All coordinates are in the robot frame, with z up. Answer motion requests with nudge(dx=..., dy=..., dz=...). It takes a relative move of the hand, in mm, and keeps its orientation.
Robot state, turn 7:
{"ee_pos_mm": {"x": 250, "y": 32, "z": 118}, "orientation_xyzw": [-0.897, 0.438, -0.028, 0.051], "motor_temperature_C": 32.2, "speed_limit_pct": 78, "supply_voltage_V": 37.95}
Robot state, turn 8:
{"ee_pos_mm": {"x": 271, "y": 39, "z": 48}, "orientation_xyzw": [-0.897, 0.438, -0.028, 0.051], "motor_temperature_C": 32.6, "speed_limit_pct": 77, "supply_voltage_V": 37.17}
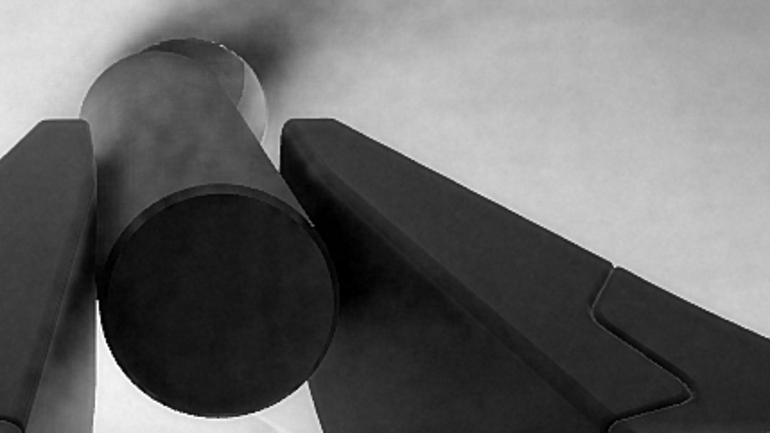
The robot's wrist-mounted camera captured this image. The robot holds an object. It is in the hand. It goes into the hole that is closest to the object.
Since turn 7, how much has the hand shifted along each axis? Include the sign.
{"x": 21, "y": 7, "z": -70}
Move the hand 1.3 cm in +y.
nudge(dx=0, dy=13, dz=0)
